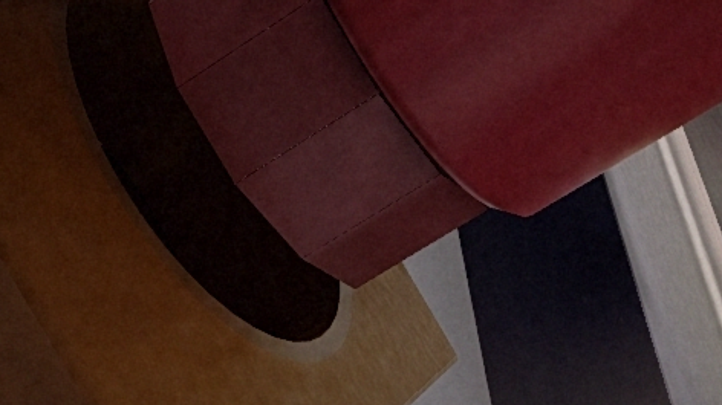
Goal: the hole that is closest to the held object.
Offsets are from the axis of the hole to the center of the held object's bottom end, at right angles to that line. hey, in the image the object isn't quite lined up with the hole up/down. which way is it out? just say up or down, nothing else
down
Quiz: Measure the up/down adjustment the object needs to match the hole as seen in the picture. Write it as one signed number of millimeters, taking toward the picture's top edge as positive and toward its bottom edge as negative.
+0.8 mm
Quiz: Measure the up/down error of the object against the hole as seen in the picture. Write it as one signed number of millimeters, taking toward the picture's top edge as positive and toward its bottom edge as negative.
-0.8 mm
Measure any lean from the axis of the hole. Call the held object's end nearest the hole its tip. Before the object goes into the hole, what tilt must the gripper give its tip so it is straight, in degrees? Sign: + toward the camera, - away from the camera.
-3°
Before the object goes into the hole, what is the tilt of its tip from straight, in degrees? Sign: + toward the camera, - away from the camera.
+3°
